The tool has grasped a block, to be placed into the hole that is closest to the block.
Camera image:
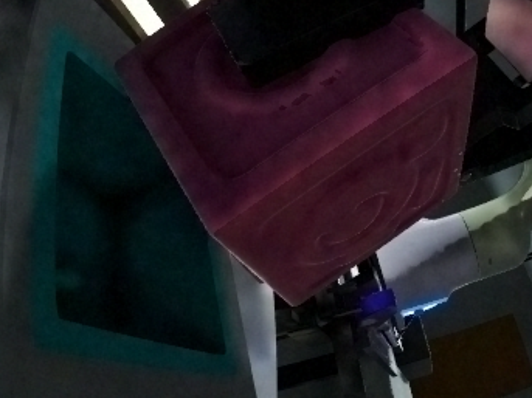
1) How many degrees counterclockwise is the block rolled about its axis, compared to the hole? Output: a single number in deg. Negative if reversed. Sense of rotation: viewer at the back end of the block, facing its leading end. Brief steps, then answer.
Across its leading end, its midline runs from [163, 125] to [262, 283]
Matched to the hole, that would run from [163, 125] to [262, 283]
So it's rolled about 0°
Final answer: 0
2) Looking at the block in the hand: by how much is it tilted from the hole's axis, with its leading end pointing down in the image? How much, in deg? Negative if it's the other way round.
14
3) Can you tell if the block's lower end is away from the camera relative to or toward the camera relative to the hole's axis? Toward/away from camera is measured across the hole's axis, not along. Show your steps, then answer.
Leading end at [205, 192], hole at [148, 211]
Gap along the axis ≈ 10.5 mm
Pushed straight in, it lands at [167, 208]
Its miss has a component of 17.9 px away from the camera
Scale that way ≈ 1.93 px/mm
Offset = 17.9 / 1.93 = 9.3 mm
Final answer: away
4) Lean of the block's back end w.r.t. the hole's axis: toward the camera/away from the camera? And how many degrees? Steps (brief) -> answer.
If it were straight, the block would be seen about 70° from end-on
It's seen about 85° from end-on
Its back end leans 85 - 70 = 15° away from the camera, so its leading end points toward the camera
Final answer: 15° away
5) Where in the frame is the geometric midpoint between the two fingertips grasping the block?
[260, 134]
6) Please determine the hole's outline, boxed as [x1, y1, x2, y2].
[56, 43, 227, 357]
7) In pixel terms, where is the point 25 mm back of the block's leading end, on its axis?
[295, 129]
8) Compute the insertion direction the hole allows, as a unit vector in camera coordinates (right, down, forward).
[-0.91, 0.30, 0.28]
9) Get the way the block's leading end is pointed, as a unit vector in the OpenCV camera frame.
[-0.82, 0.57, 0.09]
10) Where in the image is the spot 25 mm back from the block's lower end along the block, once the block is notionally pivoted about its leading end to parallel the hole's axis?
[308, 153]
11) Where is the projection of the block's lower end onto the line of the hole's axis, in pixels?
[190, 194]
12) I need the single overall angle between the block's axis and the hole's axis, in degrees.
20
